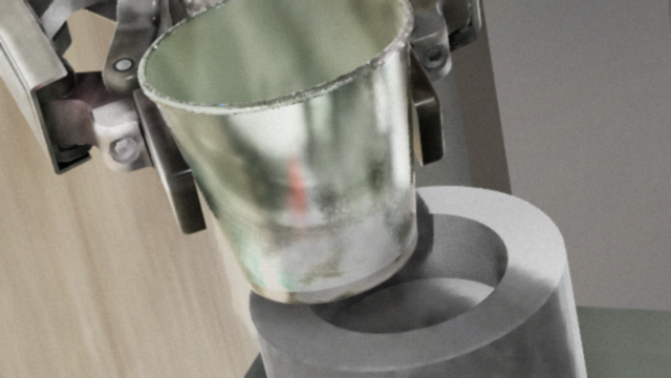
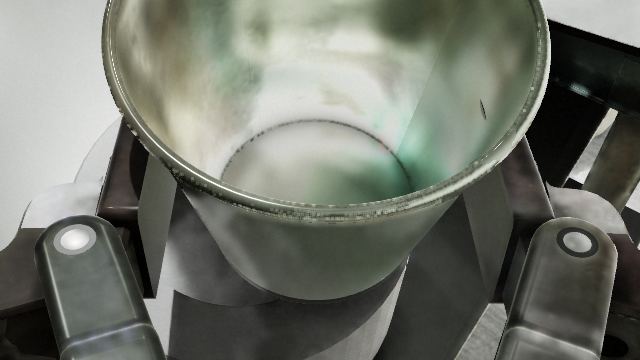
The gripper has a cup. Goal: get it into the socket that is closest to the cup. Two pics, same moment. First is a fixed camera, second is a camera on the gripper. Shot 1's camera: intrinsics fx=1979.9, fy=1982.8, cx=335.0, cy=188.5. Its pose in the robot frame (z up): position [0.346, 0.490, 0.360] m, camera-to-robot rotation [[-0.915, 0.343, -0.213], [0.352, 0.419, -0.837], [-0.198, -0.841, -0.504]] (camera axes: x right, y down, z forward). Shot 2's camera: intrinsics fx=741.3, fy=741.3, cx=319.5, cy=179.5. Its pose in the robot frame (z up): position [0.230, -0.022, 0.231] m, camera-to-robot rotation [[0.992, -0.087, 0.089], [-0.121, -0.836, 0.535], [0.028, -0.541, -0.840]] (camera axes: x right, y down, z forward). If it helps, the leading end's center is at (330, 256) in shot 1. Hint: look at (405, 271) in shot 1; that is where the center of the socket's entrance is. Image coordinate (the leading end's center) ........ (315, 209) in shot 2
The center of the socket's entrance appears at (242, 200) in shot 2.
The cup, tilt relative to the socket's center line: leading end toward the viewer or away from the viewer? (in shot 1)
Toward
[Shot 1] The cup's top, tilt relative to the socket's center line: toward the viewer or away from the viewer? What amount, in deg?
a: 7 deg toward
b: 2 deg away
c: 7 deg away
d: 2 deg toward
b
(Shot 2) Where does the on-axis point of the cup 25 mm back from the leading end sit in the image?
(318, 151)
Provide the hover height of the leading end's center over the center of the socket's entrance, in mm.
7
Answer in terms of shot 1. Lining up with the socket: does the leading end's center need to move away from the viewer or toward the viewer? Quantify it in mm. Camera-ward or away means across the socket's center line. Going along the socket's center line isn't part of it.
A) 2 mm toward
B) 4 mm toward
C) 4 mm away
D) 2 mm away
B
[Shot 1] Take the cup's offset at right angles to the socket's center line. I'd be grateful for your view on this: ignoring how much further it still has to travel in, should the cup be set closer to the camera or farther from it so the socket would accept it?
closer
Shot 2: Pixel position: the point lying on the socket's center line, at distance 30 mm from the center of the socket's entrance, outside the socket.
(233, 126)
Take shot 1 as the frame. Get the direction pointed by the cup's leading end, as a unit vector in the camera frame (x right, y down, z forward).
[0.21, 0.86, 0.47]
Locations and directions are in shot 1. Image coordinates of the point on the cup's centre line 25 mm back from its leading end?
(309, 174)
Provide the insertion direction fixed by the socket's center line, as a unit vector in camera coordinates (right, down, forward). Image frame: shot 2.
[-0.03, 0.54, 0.84]
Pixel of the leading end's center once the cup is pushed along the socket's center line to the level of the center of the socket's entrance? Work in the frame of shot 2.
(314, 224)
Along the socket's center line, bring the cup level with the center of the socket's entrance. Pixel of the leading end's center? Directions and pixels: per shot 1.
(336, 278)
